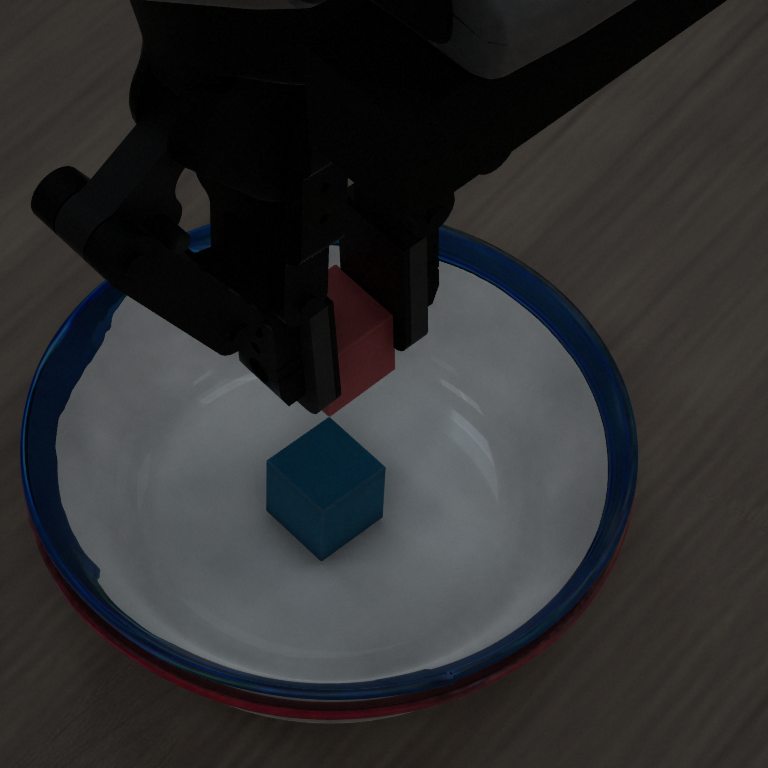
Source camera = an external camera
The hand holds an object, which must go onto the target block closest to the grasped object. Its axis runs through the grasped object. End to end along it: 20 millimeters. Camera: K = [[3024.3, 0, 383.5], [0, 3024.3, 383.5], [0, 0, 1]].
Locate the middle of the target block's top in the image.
(326, 463)

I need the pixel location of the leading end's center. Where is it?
(333, 367)

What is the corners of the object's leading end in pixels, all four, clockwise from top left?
(271, 366), (338, 318), (396, 369), (329, 418)

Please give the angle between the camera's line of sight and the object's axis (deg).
37

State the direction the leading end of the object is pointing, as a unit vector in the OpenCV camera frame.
[0.02, 0.60, 0.80]

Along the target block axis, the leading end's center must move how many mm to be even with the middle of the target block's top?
33.4 mm

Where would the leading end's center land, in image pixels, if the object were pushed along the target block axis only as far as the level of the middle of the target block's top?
(331, 456)

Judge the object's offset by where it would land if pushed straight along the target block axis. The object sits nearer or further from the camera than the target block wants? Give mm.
Further, 2.1 mm.

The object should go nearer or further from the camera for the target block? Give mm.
Nearer, 2.1 mm.

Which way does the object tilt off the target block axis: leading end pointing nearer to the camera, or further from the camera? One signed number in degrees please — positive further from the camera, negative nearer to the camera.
+2

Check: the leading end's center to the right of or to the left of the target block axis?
Right

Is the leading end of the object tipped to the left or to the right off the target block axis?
Right
